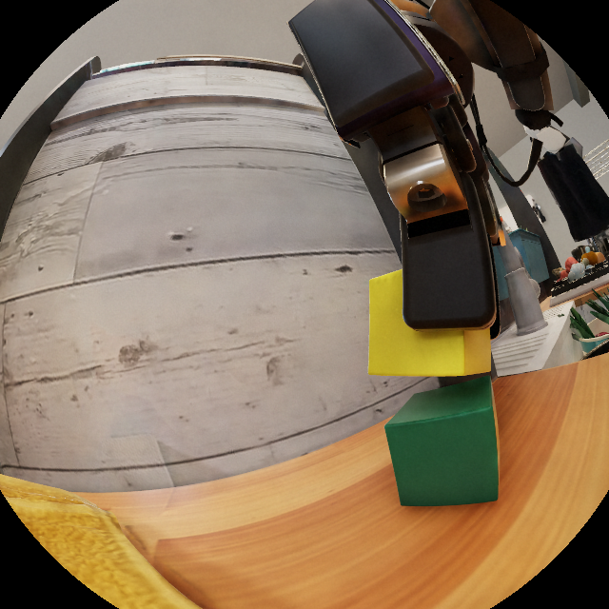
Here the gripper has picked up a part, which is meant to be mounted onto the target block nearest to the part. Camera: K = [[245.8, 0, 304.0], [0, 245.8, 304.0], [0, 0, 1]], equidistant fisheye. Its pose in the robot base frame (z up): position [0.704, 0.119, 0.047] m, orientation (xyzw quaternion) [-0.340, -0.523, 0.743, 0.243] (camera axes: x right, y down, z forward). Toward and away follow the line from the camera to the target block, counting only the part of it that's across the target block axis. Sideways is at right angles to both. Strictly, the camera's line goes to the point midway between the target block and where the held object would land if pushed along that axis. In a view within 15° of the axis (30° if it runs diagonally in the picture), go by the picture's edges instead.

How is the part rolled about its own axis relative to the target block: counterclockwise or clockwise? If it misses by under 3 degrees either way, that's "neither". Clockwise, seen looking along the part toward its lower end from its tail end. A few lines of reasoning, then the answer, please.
Across its lower end, its midline runs from (395, 374) to (480, 373)
Matched to the target block, that would run from (390, 374) to (482, 372)
So it's rolled about 13° clockwise
Answer: clockwise

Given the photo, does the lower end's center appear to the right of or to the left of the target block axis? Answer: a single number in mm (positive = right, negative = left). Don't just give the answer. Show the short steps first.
Lower end at (434, 374), target block at (444, 398)
Gap along the axis ≈ 7.9 mm
Pushed straight on, it lands at (439, 399)
Its miss has a component of 4.5 px left
Scale that way ≈ 3.29 px/mm
Offset = 4.5 / 3.29 = 1.4 mm
Answer: -1.4

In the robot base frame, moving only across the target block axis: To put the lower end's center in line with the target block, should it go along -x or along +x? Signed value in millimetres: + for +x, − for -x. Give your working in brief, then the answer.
Move right ≈ 1.4 mm, along [-0.23, 0.97, 0.00]
Move to the far side ≈ -1.0 mm, along [-0.97, -0.23, 0.00]
x: 1.4 × -0.23 + -1.0 × -0.97 = 0.6 mm
Answer: 0.6

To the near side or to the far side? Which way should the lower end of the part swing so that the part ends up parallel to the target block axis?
far side

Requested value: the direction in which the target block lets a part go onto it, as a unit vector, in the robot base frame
[0.00, 0.00, -1.00]

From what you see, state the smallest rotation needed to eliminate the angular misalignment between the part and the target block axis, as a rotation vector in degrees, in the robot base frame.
[13, 13, 0]

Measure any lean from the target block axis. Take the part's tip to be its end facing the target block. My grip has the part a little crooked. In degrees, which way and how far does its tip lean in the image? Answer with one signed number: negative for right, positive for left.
15°

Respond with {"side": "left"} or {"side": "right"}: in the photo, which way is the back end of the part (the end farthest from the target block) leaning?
{"side": "right"}

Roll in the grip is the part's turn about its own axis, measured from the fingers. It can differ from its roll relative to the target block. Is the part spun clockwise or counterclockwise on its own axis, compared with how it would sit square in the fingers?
clockwise

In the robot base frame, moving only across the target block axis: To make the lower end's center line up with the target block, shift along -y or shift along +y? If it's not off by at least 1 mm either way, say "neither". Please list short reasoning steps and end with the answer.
Move right ≈ 1.4 mm, along [-0.23, 0.97, 0.00]
Move to the far side ≈ -1.0 mm, along [-0.97, -0.23, 0.00]
y: 1.4 × 0.97 + -1.0 × -0.23 = 1.6 mm
Answer: +y

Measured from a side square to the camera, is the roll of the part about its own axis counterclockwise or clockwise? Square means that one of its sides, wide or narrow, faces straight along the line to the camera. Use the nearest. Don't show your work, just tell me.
clockwise

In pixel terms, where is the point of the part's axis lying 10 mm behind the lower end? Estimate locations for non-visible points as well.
(434, 341)

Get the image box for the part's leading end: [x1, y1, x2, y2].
[366, 371, 491, 375]

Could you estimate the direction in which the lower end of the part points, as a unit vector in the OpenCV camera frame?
[-0.06, 0.97, -0.25]

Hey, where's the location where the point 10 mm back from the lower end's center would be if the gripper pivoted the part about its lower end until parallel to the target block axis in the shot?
(426, 342)
